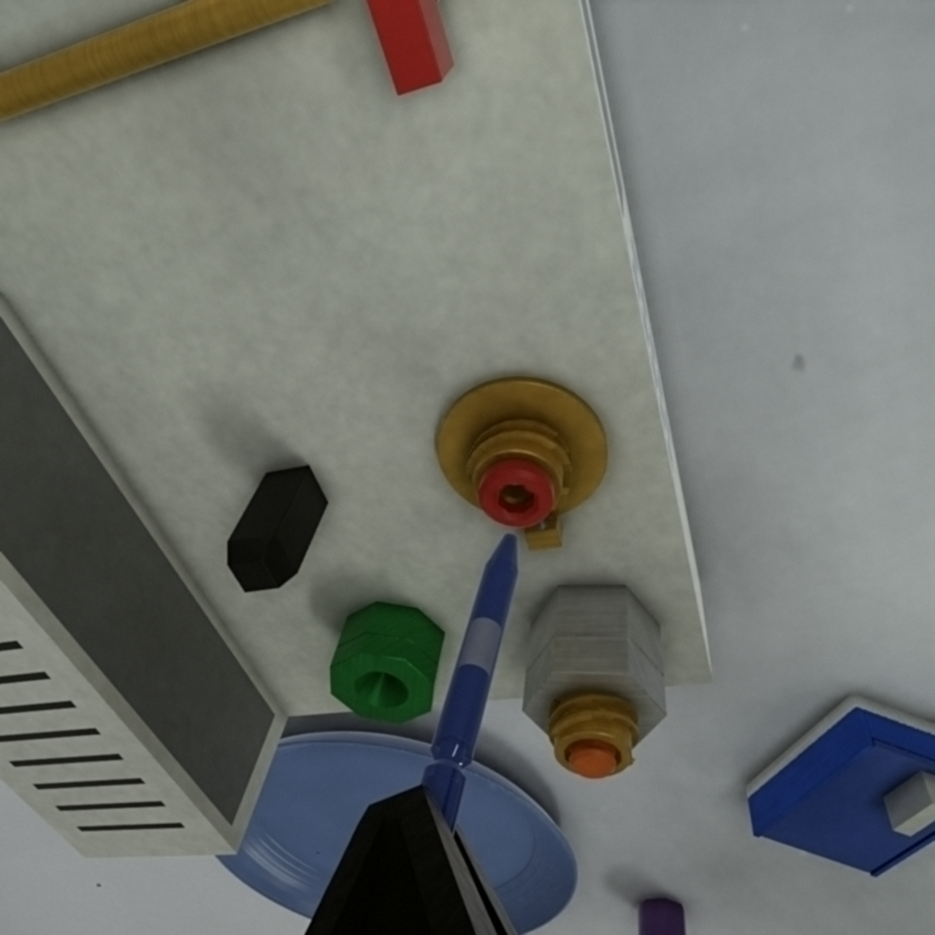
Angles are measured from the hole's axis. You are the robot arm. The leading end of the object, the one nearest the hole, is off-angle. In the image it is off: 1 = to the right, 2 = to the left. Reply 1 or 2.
1
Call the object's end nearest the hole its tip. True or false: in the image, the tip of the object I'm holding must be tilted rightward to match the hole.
False
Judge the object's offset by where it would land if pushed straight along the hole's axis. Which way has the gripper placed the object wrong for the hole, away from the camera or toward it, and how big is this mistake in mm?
Away from the camera, 4 mm.
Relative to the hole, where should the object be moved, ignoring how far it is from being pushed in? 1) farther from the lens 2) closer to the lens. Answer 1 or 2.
2
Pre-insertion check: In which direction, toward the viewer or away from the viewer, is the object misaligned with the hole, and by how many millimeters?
Away from the viewer, 4 mm
